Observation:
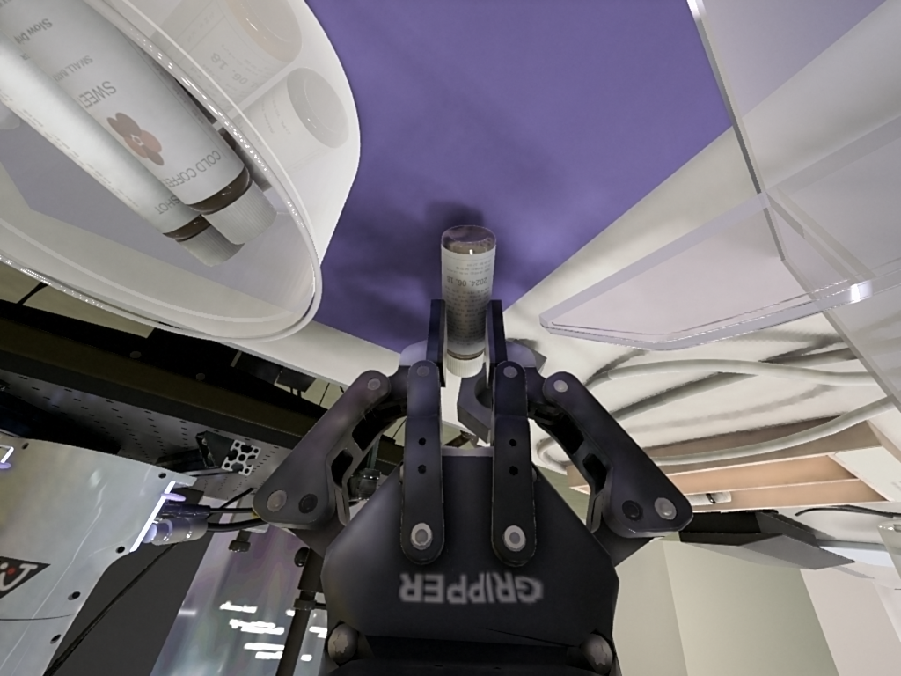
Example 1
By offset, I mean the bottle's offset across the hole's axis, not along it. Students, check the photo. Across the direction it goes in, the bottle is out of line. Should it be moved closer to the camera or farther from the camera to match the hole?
Closer
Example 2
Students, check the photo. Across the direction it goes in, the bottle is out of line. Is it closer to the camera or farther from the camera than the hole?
Farther
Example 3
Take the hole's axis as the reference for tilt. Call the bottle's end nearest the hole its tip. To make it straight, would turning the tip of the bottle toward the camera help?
No
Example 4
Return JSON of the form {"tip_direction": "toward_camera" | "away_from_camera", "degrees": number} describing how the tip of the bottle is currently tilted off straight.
{"tip_direction": "toward_camera", "degrees": 17}
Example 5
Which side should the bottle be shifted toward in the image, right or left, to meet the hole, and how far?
Right, 18.8 mm
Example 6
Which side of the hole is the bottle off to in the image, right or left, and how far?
Left, 18.8 mm
